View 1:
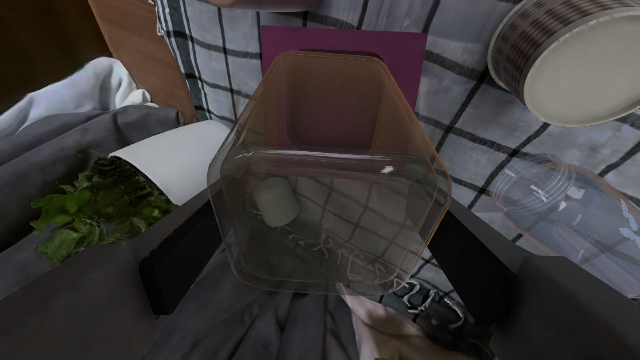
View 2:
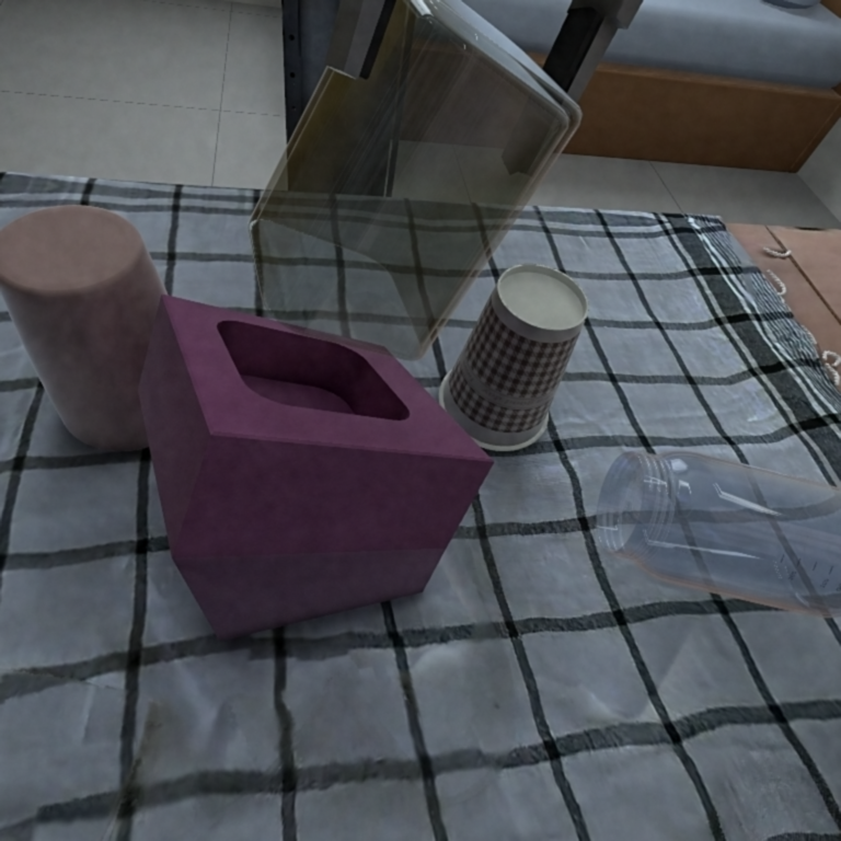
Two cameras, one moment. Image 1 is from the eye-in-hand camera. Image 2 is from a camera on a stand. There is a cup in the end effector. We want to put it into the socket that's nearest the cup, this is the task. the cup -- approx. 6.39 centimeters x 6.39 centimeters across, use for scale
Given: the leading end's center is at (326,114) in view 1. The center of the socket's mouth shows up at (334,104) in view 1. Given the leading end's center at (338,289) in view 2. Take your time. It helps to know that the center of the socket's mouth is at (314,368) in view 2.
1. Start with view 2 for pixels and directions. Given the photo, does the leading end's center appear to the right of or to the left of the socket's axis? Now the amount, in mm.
left, 2.1 mm

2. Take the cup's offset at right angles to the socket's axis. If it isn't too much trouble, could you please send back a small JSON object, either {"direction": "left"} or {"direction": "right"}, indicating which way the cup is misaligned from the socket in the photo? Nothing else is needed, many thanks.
{"direction": "left"}

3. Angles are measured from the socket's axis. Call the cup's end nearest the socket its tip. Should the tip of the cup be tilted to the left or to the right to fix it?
The tip should be tilted to the right.

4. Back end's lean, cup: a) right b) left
a

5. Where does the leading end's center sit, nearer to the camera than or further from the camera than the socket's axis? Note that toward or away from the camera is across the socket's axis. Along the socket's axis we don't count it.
nearer

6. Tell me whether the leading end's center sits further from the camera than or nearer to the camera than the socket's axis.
nearer

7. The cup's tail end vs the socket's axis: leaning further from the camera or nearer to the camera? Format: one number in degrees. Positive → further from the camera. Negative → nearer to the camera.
-16.7

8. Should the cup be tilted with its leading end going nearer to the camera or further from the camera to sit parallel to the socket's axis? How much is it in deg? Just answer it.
nearer, 16.7°

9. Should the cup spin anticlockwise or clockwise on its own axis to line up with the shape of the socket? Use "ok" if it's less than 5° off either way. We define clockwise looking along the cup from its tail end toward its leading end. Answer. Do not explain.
ok
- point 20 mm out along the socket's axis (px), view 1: (335,104)
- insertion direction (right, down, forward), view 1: [0.02, -0.32, 0.95]
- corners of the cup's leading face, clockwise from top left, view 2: (242,209), (388,262), (432,368), (265,327)
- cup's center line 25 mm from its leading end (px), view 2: (371,233)
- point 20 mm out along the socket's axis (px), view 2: (331,323)
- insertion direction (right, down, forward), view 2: [-0.40, 0.84, 0.37]
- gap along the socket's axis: 35.5 mm
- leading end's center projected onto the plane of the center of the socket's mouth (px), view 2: (306,373)
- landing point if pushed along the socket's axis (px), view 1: (326,112)
